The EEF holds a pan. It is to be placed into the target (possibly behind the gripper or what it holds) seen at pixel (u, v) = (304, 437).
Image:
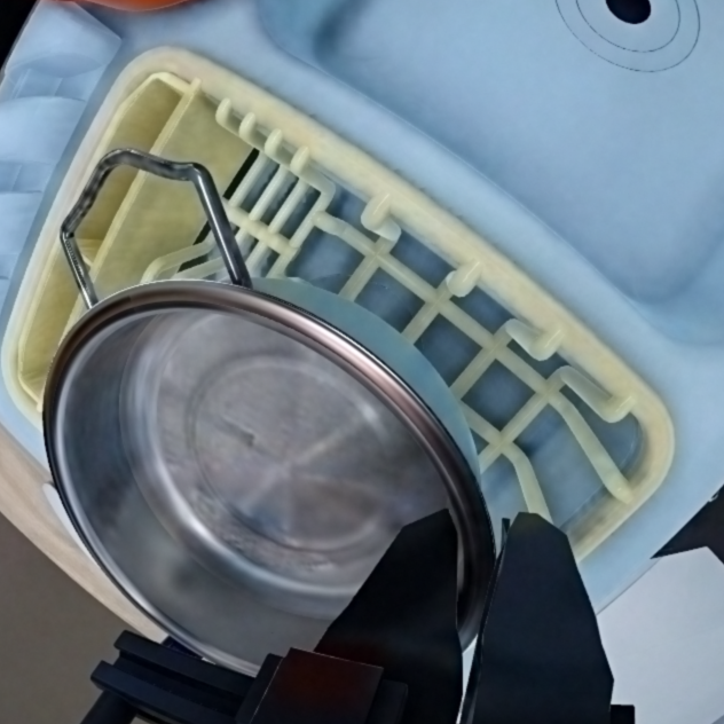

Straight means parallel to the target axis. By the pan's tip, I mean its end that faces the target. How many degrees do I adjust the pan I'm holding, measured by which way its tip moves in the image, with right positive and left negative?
-7°
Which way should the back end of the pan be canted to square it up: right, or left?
It should be canted right.
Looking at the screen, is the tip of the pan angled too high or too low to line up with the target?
Too high
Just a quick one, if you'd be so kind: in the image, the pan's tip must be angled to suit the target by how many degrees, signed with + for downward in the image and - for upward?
+7°
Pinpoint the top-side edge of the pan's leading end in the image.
(270, 283)
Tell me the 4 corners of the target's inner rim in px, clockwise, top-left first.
(200, 82), (671, 449), (388, 688), (37, 417)
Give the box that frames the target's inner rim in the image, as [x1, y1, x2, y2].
[37, 82, 671, 688]
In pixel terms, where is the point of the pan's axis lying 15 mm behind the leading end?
(258, 500)
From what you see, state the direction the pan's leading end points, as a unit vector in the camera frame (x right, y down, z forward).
[0.33, -0.40, 0.86]
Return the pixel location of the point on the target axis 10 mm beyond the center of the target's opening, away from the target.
(292, 453)
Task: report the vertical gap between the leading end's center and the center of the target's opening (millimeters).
14.8
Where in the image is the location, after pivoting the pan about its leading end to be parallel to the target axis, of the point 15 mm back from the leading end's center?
(265, 494)
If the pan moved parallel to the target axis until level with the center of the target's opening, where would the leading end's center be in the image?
(305, 440)
